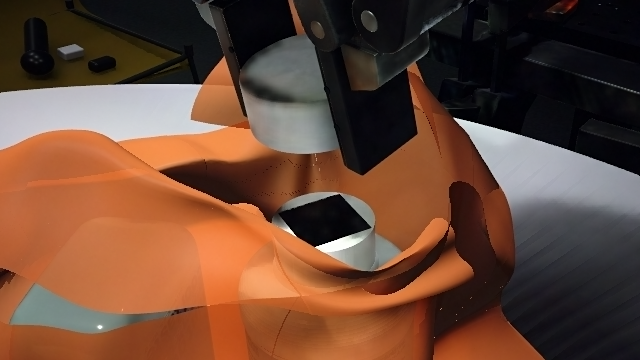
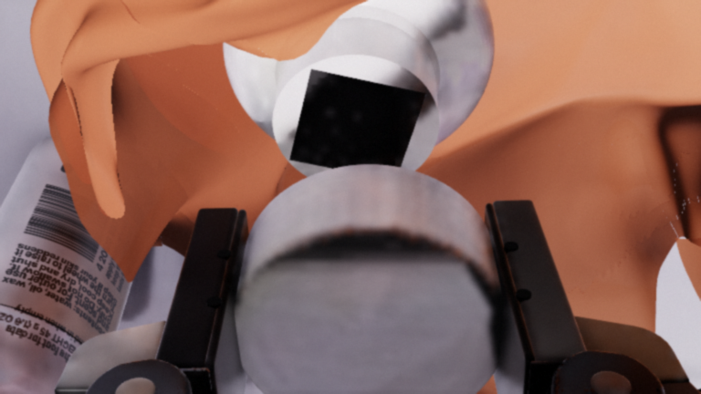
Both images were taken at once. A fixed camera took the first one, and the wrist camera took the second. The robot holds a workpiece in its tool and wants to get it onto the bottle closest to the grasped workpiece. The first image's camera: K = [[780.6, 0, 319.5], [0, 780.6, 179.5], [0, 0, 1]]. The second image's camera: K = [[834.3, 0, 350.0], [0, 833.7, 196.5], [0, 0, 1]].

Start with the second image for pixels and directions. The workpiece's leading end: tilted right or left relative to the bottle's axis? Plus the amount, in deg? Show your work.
Leading end at (369, 270)
10 mm back along its center line: (369, 314)
If it were straight, that would be at (368, 320)
The difference has a component of 0.6 px right
At about 6.82 px/mm, that's 0.6 / 6.82 = 0.1 mm
Its tail end leans asin(0.1 / 10) = 1° that way, so its leading end points left
Answer: Left, 1°
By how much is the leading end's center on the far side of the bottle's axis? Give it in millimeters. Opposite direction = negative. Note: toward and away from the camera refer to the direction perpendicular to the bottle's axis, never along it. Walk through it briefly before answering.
The second image: leading end at (369, 270), bottle at (355, 126)
The first image: leading end at (319, 112), bottle at (323, 220)
Let g be the gap along the axis, d the offset away from the second image's camera, and s the offset to the right in the second image
s ≈ 2.8 mm
In the second image it looks 22.4 mm out along the axis: 0.59 g + 0.81 d - 0.01 s = 22.4
In the first image it looks 0.7 mm across the axis (right is positive): 0.8 d - 0.6 s = 0.7
Solving: g = 33.9 mm, d = 3.0 mm
Answer: +3.0
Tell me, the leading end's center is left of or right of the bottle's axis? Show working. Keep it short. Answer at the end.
Leading end at (369, 270), bottle at (355, 126)
Gap along the axis ≈ 33.8 mm
Pushed straight on, it lands at (370, 140)
Its miss has a component of 15.3 px right
Scale that way ≈ 5.39 px/mm
Offset = 15.3 / 5.39 = 2.8 mm
Answer: Right
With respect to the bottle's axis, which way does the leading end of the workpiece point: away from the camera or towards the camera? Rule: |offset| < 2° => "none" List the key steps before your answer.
If it were straight, the workpiece would be seen about 46° from end-on
It's seen about 39° from end-on
Its tail end leans 46 - 39 = 7° towards the camera, so its leading end points away from the camera
Answer: Away
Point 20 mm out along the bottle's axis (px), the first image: (319, 162)
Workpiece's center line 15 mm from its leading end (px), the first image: (310, 65)
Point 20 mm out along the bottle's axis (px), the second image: (353, 198)
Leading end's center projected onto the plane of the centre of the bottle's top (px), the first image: (324, 212)
